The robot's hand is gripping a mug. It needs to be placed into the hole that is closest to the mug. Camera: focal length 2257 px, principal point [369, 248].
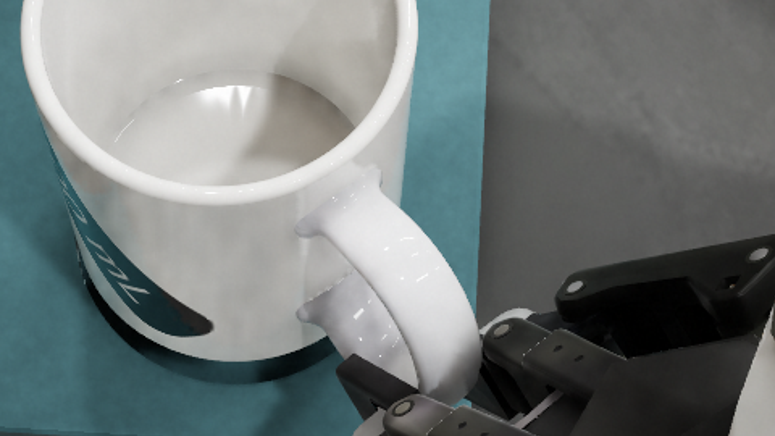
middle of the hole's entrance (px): [236, 225]
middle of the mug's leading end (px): [237, 211]
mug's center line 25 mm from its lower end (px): [233, 172]
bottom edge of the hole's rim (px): [234, 385]
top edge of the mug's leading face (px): [240, 67]
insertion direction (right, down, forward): [-0.06, 0.20, 0.98]
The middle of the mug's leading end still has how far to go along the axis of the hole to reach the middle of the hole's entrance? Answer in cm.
Unclear when looking along the axis: probably 0.00 to 4.60 cm. A side view would help.
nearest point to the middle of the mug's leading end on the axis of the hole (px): [236, 214]
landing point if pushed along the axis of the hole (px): [237, 222]
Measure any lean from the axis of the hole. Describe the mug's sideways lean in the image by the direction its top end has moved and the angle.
Left, 2.2°
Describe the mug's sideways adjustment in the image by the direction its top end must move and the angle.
Right, 2.2°
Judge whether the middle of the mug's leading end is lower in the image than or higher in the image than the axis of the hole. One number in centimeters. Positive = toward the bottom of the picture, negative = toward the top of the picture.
-0.09
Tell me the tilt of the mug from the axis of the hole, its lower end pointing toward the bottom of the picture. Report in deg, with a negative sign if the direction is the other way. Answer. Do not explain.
+11.0
